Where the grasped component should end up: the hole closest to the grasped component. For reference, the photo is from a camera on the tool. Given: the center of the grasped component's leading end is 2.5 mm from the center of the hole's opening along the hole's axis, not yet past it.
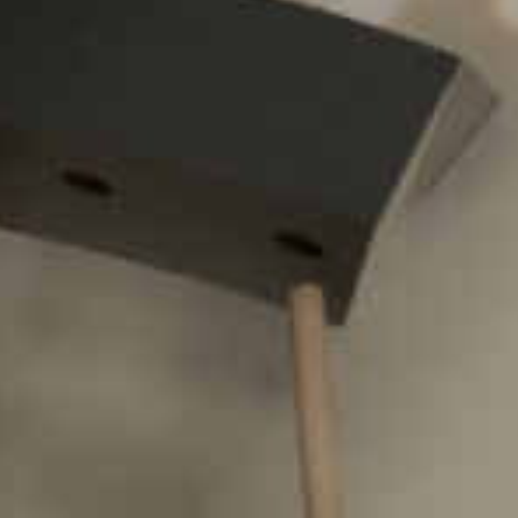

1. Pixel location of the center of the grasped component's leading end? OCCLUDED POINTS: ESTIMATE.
(303, 288)
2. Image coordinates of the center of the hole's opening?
(299, 244)
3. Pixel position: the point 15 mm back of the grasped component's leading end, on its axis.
(313, 406)
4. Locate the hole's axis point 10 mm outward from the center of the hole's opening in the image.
(264, 321)
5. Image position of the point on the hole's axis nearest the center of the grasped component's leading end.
(290, 263)
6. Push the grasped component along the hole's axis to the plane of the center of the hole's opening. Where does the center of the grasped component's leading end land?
(312, 270)
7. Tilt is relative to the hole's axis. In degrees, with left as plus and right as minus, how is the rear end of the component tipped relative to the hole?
-26°
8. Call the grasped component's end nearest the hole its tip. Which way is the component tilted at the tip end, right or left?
Left
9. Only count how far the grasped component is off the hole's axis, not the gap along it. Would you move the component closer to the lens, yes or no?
Yes
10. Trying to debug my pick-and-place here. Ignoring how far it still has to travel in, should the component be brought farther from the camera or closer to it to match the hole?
Closer
